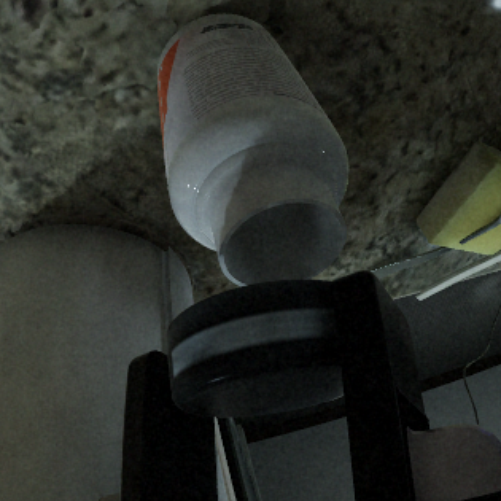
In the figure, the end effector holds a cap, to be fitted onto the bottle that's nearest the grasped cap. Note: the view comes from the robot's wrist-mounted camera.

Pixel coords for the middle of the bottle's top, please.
[284, 249]
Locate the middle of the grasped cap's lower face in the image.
[267, 326]
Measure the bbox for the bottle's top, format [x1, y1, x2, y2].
[219, 199, 346, 290]
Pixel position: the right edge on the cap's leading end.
[367, 305]
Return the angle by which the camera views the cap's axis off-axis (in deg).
69°
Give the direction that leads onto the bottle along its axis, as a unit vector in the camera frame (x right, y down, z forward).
[-0.27, -0.78, 0.56]
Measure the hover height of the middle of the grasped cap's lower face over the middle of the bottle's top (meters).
0.023 m
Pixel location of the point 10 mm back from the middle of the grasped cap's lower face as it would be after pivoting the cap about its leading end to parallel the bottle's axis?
[280, 370]
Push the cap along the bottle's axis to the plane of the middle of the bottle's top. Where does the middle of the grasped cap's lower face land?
[244, 244]
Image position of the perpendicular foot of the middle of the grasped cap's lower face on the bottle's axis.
[312, 327]
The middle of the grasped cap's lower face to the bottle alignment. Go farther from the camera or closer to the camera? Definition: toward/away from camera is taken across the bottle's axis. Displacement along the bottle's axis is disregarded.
farther
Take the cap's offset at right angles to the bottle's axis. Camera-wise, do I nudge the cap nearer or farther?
farther
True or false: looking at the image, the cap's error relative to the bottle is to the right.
False
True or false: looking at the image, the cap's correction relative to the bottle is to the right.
True
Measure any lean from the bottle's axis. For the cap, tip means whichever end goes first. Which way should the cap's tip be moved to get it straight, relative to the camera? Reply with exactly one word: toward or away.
away
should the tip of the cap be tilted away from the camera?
yes
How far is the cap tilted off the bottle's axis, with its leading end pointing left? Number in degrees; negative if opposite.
-7
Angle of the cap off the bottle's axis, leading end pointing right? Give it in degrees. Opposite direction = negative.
7
